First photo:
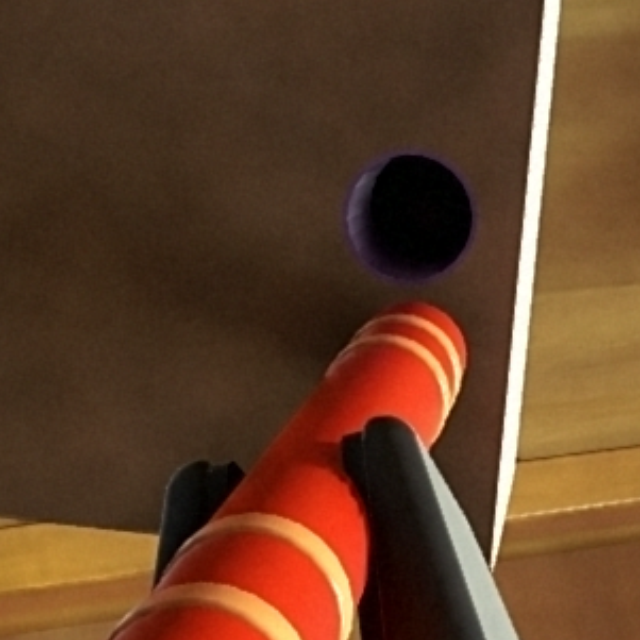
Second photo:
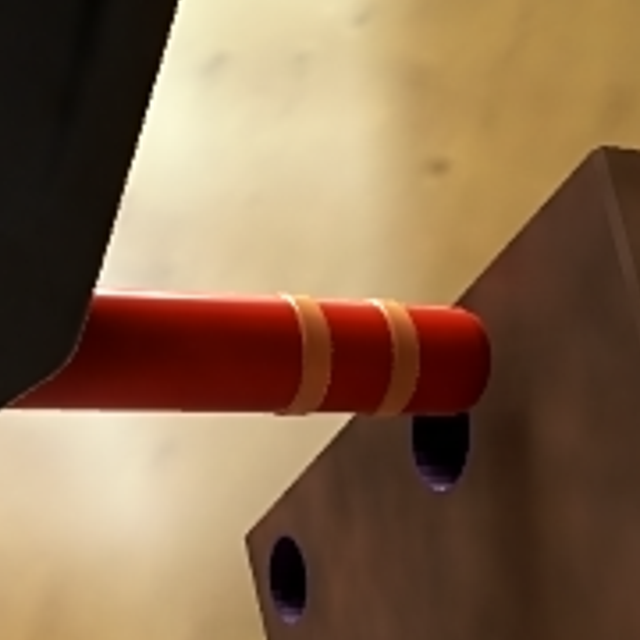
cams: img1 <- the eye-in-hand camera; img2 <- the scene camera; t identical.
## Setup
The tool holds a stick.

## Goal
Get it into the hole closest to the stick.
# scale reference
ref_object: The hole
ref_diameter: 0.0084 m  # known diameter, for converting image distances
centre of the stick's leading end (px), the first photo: (414, 351)
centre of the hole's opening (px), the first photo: (409, 217)
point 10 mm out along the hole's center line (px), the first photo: (393, 230)
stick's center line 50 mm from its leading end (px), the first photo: (263, 594)
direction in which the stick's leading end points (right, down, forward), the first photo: [0.12, -0.23, 0.97]
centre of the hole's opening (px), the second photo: (439, 434)
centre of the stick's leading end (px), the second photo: (470, 362)
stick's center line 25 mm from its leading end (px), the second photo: (143, 351)
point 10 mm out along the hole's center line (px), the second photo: (325, 435)
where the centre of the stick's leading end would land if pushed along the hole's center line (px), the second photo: (493, 363)
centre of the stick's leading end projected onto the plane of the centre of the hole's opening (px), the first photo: (417, 346)

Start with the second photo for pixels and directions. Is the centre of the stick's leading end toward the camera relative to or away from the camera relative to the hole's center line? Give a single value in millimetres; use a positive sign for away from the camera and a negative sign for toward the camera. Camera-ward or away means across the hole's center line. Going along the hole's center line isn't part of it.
-7.1

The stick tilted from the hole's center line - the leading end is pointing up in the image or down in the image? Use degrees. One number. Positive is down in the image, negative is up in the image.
0

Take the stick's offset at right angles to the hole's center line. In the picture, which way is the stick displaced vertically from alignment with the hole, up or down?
Up

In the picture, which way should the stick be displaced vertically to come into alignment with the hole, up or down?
Down

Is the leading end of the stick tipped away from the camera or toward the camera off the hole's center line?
away

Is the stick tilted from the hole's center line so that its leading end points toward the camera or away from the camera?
away
